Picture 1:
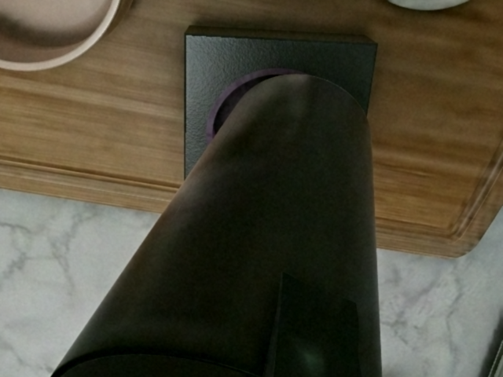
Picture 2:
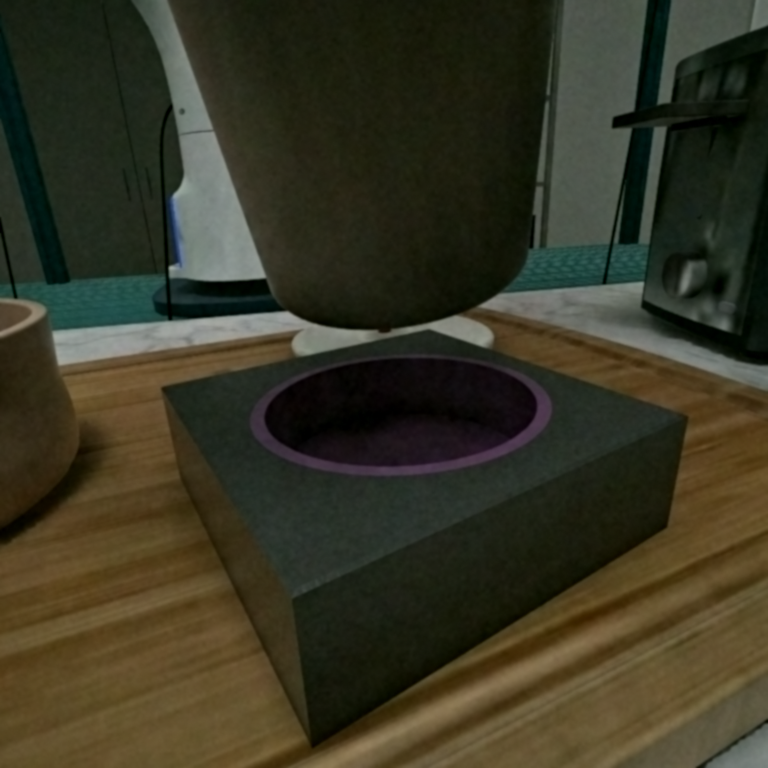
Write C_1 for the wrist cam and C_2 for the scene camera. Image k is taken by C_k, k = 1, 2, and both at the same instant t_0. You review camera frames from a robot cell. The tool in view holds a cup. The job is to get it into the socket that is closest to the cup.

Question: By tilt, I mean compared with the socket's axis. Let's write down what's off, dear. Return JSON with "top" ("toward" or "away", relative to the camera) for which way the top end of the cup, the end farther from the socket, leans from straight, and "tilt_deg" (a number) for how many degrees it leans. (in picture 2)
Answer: {"top": "toward", "tilt_deg": 17.7}
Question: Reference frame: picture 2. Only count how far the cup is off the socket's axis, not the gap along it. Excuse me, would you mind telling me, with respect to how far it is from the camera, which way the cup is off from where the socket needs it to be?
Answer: Too far from the camera
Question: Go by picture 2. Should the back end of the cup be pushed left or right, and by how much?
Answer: Right, 4.5°
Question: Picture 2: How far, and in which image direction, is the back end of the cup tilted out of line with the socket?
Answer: 4.5° to the left
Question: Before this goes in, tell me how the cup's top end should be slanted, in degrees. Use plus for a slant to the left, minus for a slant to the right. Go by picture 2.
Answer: -4.5°
